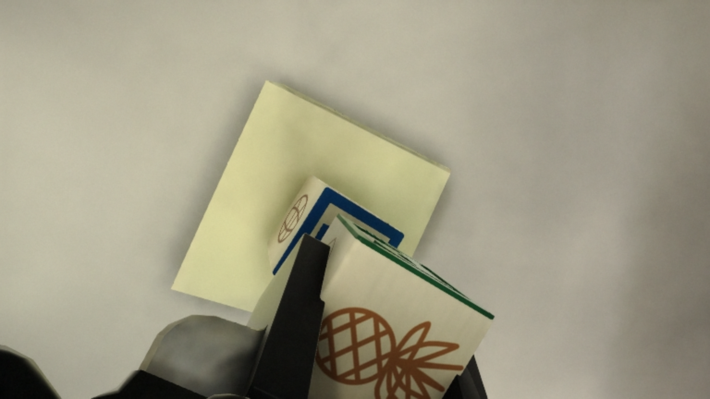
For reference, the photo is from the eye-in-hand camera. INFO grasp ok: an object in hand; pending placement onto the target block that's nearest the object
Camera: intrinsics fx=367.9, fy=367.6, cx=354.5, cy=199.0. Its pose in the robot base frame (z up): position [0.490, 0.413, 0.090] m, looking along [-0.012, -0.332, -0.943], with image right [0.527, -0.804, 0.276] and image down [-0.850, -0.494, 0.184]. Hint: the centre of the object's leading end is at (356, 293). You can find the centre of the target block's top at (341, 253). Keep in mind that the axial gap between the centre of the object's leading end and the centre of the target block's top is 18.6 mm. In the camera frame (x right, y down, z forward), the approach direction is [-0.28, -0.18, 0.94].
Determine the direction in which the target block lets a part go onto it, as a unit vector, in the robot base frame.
[0.00, 0.00, -1.00]

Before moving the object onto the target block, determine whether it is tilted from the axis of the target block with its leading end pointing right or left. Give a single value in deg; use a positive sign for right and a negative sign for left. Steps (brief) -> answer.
Leading end at (356, 293)
20 mm back along its center line: (373, 328)
If it were straight, that would be at (384, 336)
The difference has a component of 11.0 px left
At about 4.88 px/mm, that's 11.0 / 4.88 = 2.3 mm
Its back end leans asin(2.3 / 20) = 7° that way, so its leading end points right
So: 7

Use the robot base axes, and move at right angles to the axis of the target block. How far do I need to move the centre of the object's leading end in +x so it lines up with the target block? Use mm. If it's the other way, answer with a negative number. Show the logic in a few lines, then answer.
Move right ≈ 0.9 mm, along [0.55, -0.84, 0.00]
Move down in the image ≈ -4.0 mm, along [-0.84, -0.55, 0.00]
x: 0.9 × 0.55 + -4.0 × -0.84 = 3.9 mm
So: 3.9

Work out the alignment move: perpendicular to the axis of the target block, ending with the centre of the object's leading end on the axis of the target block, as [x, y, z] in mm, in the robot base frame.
[3.8, 1.4, 0.0]

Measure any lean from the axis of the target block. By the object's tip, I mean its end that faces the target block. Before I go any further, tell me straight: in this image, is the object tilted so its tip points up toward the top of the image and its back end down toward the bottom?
No

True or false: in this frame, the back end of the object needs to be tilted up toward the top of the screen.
False

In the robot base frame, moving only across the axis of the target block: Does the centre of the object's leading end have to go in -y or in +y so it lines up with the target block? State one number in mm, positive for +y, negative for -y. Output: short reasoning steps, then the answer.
Move right ≈ 0.9 mm, along [0.55, -0.84, 0.00]
Move down in the image ≈ -4.0 mm, along [-0.84, -0.55, 0.00]
y: 0.9 × -0.84 + -4.0 × -0.55 = 1.4 mm
So: 1.4

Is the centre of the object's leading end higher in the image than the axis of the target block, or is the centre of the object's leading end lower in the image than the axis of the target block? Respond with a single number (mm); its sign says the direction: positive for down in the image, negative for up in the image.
4.0

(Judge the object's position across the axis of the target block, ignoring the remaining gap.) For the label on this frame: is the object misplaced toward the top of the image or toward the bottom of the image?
Bottom

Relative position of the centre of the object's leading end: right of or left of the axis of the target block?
left

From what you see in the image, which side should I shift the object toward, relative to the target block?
The right

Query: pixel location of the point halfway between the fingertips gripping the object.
(362, 308)

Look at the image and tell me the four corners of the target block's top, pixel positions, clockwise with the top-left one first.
(326, 185), (406, 234), (355, 315), (271, 275)

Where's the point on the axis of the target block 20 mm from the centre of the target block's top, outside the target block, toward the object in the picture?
(361, 280)

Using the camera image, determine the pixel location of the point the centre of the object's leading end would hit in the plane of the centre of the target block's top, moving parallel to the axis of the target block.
(338, 266)

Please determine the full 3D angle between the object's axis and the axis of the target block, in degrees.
9°
